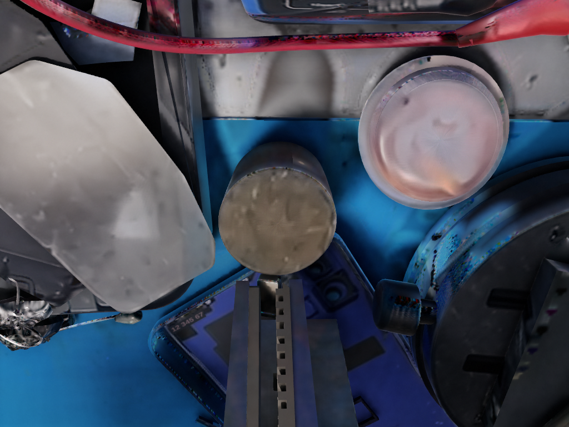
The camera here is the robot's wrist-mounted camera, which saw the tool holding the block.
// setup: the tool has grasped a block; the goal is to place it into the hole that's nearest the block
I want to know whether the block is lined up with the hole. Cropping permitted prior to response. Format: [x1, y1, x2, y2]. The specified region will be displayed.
[200, 247, 380, 427]
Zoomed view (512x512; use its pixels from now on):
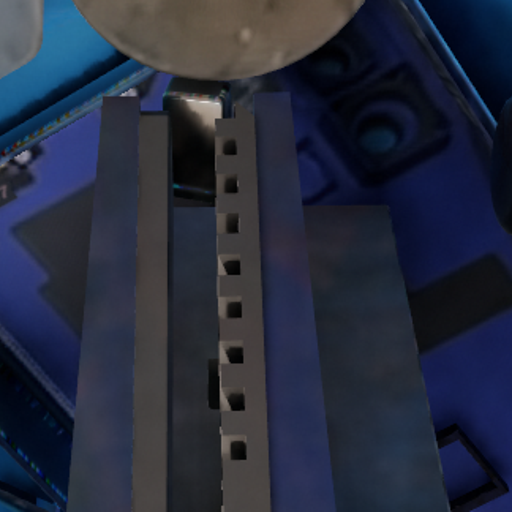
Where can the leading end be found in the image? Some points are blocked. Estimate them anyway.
[198, 192]
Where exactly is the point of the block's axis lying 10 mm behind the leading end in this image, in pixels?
[197, 110]
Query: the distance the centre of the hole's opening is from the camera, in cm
15.8 cm
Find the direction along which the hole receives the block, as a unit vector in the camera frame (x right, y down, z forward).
[0.00, 0.92, 0.40]
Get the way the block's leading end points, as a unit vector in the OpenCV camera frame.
[-0.01, 0.92, 0.40]
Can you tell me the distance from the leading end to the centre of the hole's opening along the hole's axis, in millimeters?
24 mm
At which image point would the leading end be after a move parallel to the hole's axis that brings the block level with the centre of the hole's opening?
[201, 373]
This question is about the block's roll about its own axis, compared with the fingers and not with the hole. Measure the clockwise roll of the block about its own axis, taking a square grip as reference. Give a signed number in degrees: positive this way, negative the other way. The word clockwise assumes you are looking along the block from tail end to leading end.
+13
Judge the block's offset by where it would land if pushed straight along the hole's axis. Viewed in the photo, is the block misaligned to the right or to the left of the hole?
Left
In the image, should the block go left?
No
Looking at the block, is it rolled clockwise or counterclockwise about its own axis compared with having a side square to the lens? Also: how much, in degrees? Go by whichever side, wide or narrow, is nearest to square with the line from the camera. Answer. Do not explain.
Clockwise, 13°
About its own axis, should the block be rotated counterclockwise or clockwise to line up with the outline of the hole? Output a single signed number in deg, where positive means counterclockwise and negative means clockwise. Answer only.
+13
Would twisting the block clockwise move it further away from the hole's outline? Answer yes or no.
Yes
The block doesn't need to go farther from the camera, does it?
No, it doesn't.
